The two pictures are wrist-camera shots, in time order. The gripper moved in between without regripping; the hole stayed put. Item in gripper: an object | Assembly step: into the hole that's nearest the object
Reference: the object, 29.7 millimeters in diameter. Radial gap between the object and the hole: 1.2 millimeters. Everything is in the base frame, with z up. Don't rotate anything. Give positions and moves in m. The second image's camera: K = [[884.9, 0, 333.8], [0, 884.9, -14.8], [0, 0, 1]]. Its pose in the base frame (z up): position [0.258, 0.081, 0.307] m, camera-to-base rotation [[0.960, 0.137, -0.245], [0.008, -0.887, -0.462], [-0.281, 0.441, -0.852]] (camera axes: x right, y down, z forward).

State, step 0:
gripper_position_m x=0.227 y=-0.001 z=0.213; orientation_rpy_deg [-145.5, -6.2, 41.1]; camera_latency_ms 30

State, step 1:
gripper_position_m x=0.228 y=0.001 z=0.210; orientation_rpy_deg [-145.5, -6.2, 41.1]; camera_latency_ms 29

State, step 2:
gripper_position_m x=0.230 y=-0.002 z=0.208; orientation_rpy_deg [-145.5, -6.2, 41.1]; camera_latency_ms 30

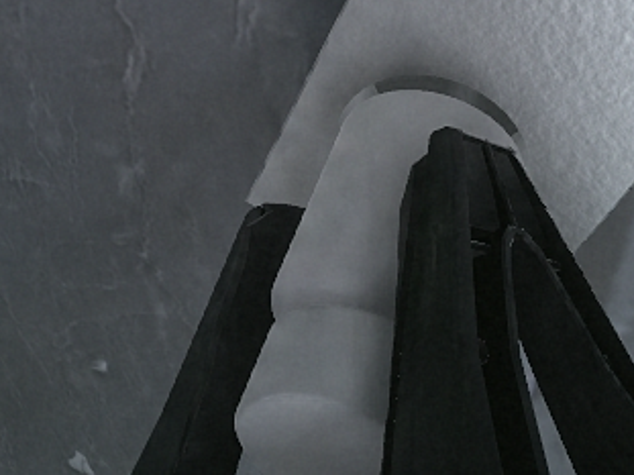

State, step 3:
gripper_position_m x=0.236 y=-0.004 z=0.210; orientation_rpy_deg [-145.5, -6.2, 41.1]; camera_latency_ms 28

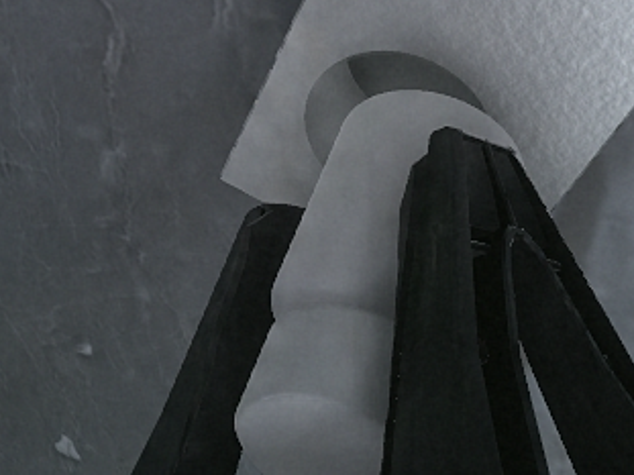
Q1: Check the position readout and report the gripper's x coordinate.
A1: 0.236
